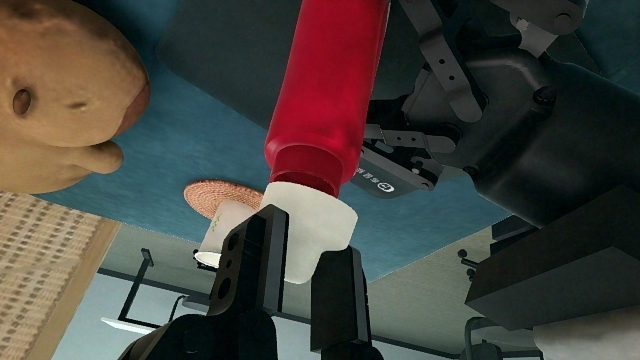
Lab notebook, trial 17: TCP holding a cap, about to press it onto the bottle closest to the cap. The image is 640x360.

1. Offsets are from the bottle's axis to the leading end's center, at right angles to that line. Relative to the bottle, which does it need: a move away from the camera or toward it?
away
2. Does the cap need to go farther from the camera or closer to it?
Farther from the camera, by 1.8 mm.
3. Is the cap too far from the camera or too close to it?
Too close to the camera, by 1.8 mm.
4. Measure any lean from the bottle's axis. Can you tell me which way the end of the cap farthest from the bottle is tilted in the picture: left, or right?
Left
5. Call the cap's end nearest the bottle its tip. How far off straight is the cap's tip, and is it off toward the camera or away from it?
11°, toward the camera
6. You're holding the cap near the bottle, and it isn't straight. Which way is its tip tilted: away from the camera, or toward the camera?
toward
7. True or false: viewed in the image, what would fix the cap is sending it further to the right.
False
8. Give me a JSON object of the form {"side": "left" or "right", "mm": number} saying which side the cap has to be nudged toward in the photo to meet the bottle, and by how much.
{"side": "left", "mm": 4.6}
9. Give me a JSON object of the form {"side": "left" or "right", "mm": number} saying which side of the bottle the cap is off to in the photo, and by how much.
{"side": "right", "mm": 4.6}
